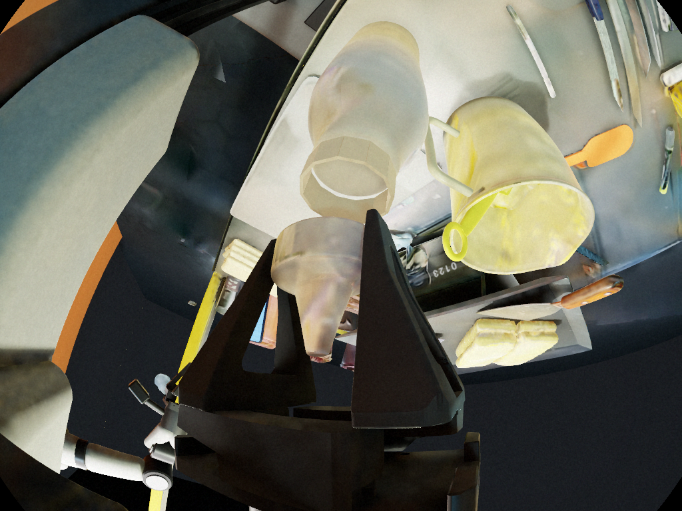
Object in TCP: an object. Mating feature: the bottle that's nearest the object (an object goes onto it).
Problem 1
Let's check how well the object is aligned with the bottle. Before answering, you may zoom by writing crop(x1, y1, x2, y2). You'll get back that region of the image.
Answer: crop(190, 100, 480, 390)
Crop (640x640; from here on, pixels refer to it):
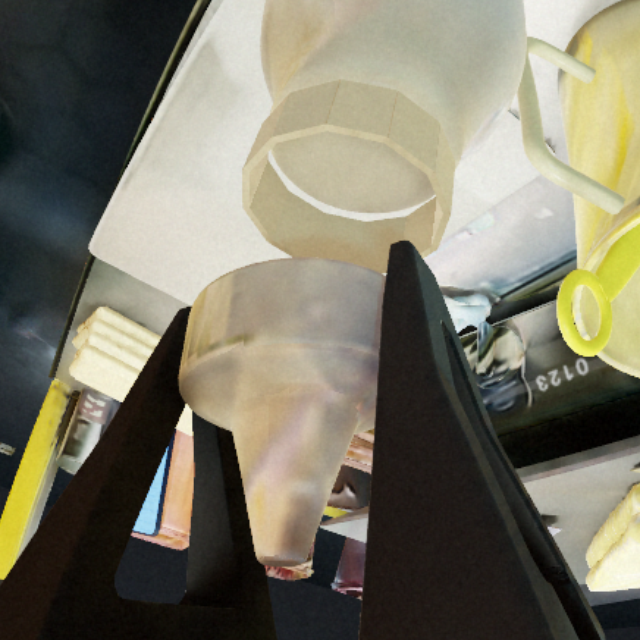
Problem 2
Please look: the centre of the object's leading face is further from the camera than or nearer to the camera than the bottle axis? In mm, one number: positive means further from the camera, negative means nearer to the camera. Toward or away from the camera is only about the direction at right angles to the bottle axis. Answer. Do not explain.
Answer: 17.5
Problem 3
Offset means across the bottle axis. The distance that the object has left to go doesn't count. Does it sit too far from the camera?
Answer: Yes.
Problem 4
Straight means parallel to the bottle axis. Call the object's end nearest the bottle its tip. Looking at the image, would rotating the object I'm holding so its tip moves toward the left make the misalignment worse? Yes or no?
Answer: Yes
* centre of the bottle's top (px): [342, 209]
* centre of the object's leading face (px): [303, 321]
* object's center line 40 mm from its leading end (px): [295, 527]
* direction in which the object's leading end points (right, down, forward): [0.01, -0.85, 0.52]
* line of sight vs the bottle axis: 47°
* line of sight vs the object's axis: 57°
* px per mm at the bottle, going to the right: 5.5
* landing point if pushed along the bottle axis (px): [319, 263]
